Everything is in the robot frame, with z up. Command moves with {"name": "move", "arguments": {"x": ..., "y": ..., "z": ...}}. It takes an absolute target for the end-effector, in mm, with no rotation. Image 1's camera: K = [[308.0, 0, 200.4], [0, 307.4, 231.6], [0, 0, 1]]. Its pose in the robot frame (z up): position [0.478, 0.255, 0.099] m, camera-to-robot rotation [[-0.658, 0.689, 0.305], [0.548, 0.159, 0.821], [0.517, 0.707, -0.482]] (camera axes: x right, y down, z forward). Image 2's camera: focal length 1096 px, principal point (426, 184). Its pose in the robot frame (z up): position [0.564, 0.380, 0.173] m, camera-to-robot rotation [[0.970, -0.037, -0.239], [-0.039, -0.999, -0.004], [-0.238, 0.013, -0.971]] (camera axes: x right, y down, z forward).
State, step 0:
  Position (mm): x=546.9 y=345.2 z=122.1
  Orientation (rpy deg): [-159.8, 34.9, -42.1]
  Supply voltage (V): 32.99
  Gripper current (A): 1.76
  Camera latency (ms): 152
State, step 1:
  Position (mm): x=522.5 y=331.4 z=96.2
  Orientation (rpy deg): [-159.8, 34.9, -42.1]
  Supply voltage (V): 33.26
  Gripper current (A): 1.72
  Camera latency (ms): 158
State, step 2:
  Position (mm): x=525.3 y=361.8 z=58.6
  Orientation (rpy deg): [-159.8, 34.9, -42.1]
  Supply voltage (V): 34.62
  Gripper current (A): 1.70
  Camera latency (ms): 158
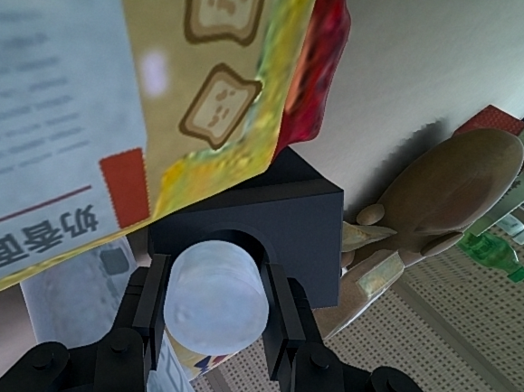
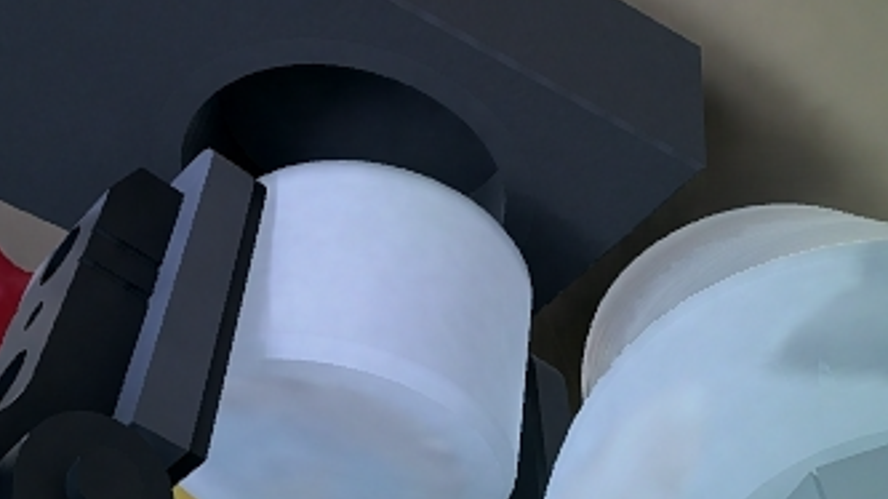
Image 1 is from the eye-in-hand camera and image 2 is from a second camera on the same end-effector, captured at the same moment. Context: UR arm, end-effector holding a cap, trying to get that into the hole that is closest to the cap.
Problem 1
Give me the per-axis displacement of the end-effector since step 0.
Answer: x=-21.6 y=16.6 z=-63.5
